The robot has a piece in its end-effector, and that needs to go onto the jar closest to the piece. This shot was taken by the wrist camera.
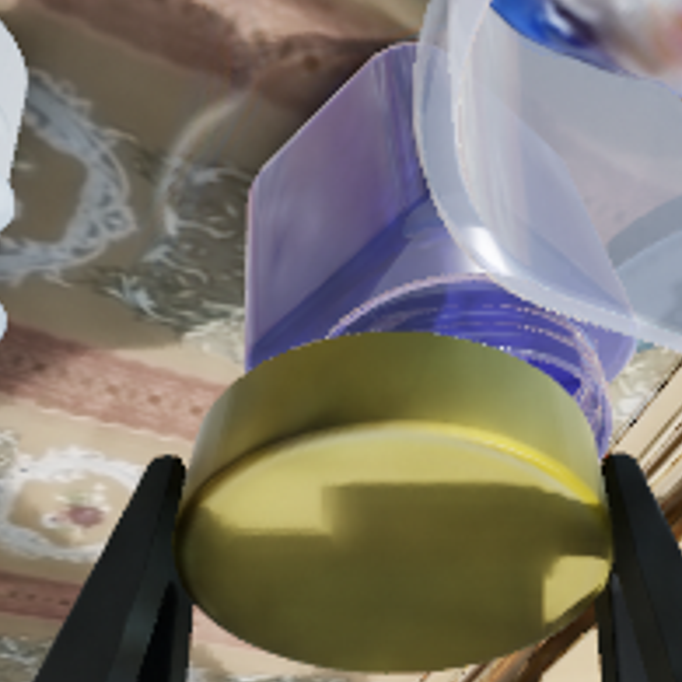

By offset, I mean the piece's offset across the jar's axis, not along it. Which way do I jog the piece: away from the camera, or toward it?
away
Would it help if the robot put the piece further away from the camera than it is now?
Yes
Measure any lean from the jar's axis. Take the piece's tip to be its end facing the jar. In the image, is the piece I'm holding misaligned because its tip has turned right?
Yes
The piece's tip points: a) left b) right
b
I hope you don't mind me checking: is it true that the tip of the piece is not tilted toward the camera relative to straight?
Yes
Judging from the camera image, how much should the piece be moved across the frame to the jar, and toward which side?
11.5 mm toward the right
